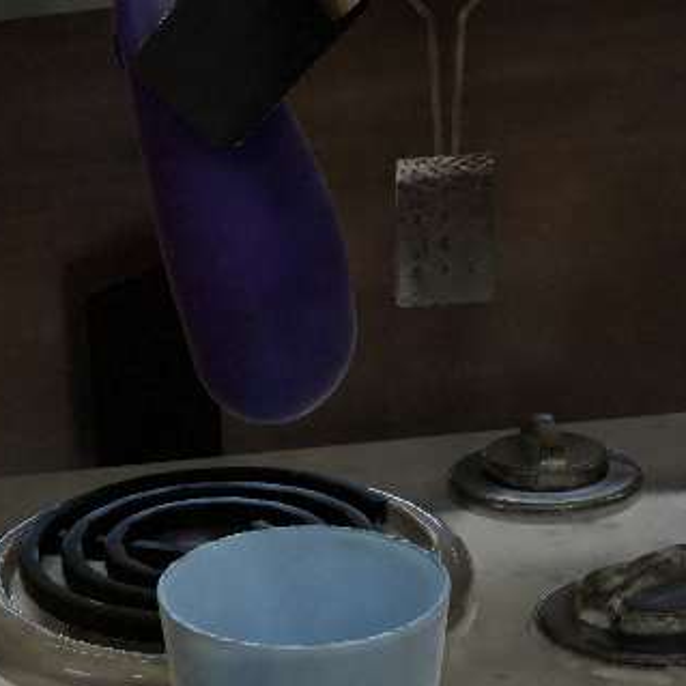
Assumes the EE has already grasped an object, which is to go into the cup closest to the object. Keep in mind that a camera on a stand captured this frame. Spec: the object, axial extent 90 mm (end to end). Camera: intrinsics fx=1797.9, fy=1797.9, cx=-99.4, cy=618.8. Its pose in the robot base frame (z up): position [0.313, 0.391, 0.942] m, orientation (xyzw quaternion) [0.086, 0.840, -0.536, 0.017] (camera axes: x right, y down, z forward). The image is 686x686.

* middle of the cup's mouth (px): [301, 582]
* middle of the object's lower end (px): [291, 413]
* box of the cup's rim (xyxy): [163, 528, 442, 645]
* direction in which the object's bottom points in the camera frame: [0.35, 0.84, 0.41]
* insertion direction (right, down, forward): [0.12, 0.90, 0.42]
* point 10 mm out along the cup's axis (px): [300, 528]

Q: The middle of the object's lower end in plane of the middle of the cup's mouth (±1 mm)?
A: no
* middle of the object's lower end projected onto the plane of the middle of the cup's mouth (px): [294, 511]
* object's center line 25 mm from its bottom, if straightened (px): [287, 276]

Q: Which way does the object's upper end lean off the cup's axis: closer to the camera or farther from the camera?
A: closer

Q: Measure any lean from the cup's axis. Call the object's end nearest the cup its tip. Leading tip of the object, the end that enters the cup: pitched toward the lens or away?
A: Away

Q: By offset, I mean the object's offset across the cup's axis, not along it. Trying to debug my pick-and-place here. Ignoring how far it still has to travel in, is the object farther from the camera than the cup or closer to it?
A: Farther

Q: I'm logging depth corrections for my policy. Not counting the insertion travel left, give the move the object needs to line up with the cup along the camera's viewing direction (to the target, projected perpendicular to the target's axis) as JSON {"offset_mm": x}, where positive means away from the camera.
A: {"offset_mm": -30.9}

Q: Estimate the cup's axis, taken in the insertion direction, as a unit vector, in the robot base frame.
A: [0.00, 0.00, -1.00]

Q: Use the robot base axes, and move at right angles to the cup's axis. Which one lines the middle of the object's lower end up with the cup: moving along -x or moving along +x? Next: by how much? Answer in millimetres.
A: 8.6 mm +x

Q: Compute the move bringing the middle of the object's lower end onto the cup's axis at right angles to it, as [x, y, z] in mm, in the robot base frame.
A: [8.6, 29.7, 0.0]
